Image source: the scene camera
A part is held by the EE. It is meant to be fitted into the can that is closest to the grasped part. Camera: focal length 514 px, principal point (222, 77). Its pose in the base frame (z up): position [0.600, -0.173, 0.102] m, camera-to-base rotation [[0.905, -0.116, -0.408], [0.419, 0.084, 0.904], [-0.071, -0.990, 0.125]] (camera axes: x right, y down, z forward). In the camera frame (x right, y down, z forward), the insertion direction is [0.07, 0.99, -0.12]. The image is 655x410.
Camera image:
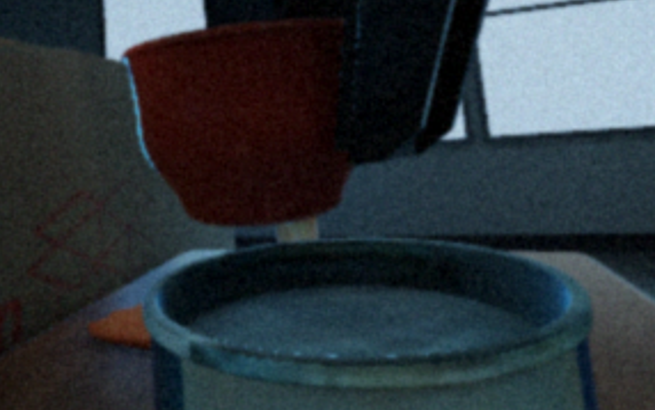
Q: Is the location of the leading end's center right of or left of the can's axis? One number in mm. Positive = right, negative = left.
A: -12.8
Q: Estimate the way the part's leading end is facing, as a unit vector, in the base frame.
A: [0.01, 0.06, -1.00]
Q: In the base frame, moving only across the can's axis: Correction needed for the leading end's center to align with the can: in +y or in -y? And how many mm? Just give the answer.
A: -y, 7.1 mm
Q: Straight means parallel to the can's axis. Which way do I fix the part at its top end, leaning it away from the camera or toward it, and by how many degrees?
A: Away from the camera, 3°
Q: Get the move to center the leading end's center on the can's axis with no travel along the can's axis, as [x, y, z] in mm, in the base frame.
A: [15.6, -7.1, 0.0]
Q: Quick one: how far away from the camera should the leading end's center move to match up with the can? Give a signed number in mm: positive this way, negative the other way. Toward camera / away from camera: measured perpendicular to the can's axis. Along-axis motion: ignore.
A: -11.4
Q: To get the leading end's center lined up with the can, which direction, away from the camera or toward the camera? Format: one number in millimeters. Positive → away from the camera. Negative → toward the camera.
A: -11.4
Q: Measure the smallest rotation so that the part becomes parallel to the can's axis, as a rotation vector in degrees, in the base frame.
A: [-3, 0, 0]
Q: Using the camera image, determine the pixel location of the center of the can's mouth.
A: (345, 276)
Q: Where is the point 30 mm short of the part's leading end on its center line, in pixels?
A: (247, 53)
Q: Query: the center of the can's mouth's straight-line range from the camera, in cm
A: 9.0 cm
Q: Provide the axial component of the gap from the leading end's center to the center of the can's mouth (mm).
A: 9.1 mm
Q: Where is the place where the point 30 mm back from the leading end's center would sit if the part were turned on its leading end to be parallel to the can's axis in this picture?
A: (251, 54)
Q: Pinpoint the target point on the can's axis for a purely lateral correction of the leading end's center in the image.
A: (339, 218)
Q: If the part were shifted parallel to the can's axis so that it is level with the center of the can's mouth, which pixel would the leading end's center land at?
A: (268, 262)
